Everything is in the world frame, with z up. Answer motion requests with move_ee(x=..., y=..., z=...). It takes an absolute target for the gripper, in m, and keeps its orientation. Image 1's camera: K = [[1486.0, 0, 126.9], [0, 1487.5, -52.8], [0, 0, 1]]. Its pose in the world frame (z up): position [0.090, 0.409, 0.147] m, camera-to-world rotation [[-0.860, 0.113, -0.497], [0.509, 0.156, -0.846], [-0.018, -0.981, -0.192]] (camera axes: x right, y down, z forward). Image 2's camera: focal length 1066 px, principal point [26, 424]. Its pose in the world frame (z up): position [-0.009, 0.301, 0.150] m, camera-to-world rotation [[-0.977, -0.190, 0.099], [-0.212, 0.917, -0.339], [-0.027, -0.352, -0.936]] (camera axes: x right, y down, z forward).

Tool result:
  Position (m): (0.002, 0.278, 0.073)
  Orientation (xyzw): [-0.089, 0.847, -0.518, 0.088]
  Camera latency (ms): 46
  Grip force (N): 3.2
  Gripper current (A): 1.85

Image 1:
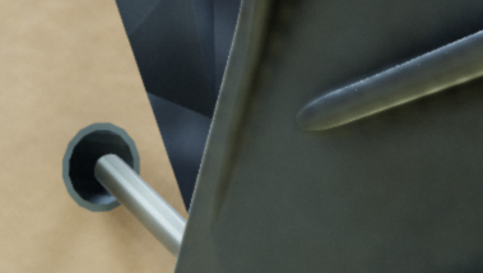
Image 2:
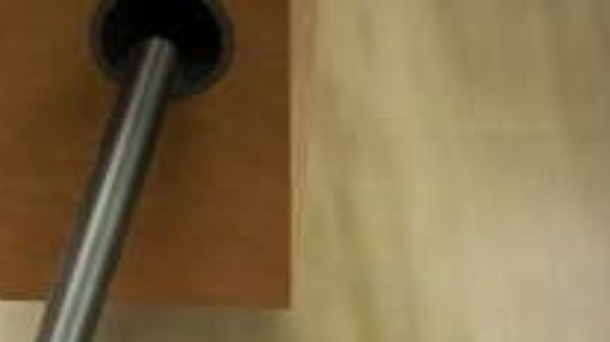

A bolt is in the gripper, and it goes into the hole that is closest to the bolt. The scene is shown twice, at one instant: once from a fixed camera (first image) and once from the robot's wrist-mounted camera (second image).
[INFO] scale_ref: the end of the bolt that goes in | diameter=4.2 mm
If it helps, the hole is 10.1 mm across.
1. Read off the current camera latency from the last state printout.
46 ms
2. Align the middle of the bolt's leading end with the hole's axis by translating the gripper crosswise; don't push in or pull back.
move_ee(x=0.002, y=0.278, z=0.073)
